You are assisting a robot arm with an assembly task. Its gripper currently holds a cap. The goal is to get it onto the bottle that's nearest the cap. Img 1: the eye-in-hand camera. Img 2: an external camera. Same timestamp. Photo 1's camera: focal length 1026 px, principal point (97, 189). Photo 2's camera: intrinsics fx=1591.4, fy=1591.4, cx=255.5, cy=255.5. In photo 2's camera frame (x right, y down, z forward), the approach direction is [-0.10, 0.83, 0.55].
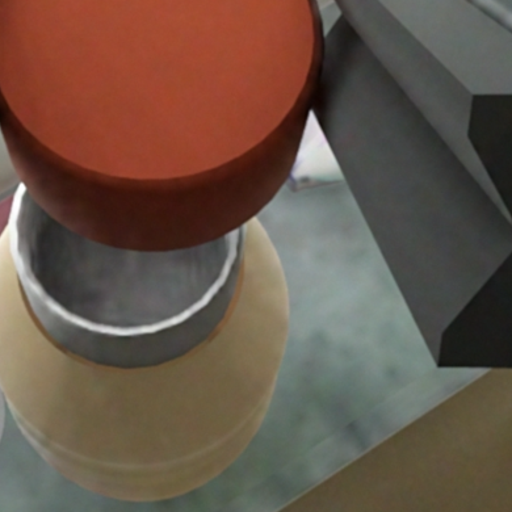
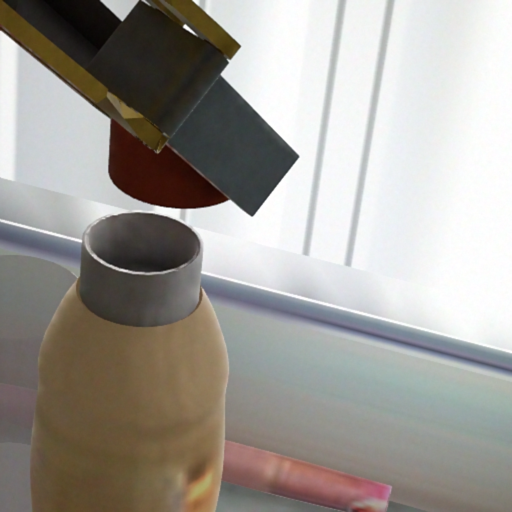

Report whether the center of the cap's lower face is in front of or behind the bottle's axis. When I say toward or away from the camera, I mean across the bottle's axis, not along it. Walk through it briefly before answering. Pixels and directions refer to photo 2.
Photo 2: bottom at (177, 172), bottle at (143, 241)
Photo 1: bottom at (152, 109), bottle at (126, 224)
Let g be the gap along the axis, d the offset away from photo 2's camera, and s the offset to the right in photo 2
s ≈ 8.3 mm
In photo 2 it looks 20.6 mm out along the axis: 0.84 g + 0.55 d - 0.01 s = 20.6
In photo 1 it looks 4.5 mm across the axis (right is positive): -0.72 d + 0.69 s = 4.5
Solving: g = 23.5 mm, d = 1.7 mm
=> behind
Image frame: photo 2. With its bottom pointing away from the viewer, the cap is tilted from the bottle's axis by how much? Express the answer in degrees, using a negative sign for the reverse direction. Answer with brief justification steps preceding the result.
Bottom at (177, 172)
10 mm back along its center line: (180, 142)
If it were straight, that would be at (180, 142)
The difference has a component of 0.1 px away from the viewer
At about 1.73 px/mm, that's 0.1 / 1.73 = 0.1 mm
Its back end leans asin(0.1 / 10) = 1° that way, so its bottom points toward the viewer
=> -1
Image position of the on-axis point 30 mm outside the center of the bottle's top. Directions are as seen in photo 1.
(120, 140)
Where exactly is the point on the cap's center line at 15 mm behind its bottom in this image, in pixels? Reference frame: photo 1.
(151, 53)
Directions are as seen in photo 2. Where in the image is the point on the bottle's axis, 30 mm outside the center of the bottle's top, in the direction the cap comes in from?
(149, 153)
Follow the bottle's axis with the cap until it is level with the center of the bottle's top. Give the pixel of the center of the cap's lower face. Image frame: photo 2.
(171, 240)
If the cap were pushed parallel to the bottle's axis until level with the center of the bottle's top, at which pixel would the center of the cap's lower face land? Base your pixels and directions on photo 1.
(152, 178)
